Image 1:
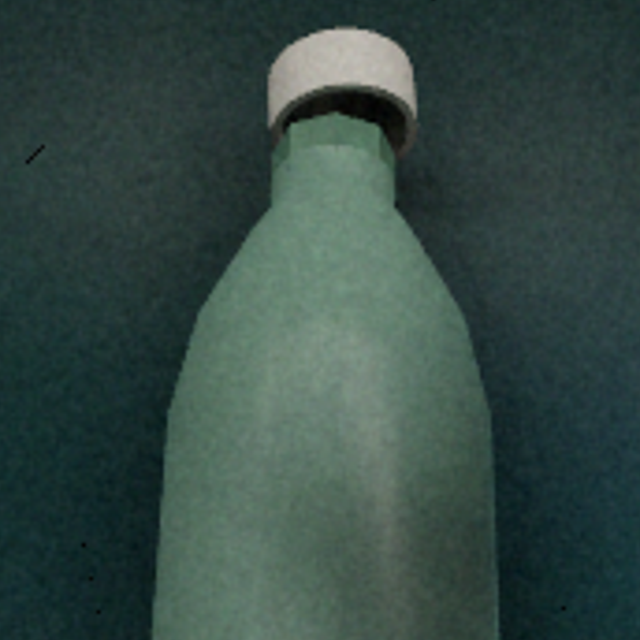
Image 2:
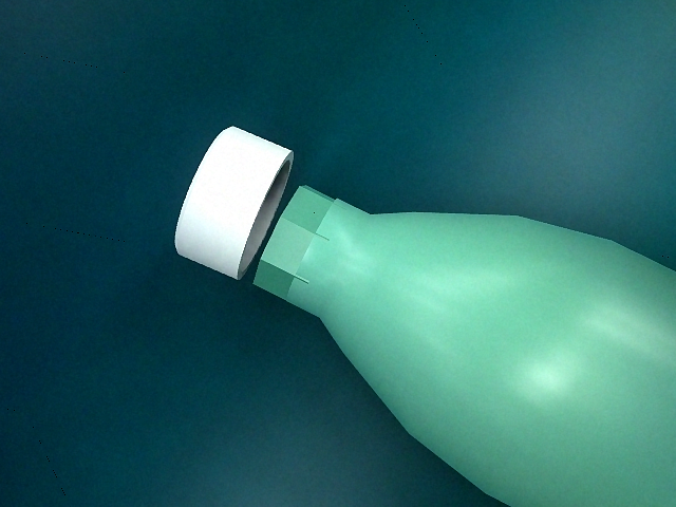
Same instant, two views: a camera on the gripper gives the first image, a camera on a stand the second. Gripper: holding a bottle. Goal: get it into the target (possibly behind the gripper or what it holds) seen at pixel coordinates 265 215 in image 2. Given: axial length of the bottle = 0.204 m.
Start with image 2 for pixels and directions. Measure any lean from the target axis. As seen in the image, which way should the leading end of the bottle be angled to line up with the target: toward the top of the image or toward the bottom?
bottom
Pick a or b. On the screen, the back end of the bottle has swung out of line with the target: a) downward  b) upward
a
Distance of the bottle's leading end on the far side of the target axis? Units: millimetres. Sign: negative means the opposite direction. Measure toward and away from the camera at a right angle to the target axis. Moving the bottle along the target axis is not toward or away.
0.3
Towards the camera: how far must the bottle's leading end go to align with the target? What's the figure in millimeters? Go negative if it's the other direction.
0.3
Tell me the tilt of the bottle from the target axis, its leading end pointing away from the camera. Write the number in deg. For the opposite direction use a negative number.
1.5
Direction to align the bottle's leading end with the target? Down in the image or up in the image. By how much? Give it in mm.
2.4 mm up
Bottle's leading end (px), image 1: (333, 154)
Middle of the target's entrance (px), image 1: (343, 134)
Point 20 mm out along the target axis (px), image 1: (348, 214)
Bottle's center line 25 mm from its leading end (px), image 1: (331, 255)
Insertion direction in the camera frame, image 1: [-0.03, -0.92, 0.40]
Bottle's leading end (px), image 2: (279, 233)
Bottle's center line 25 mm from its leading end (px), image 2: (382, 284)
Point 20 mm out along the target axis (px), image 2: (350, 251)
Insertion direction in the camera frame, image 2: [-0.92, -0.39, 0.02]
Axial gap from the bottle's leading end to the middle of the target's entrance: 4.3 mm
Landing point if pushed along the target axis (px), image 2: (261, 226)
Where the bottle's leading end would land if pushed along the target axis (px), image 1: (332, 137)
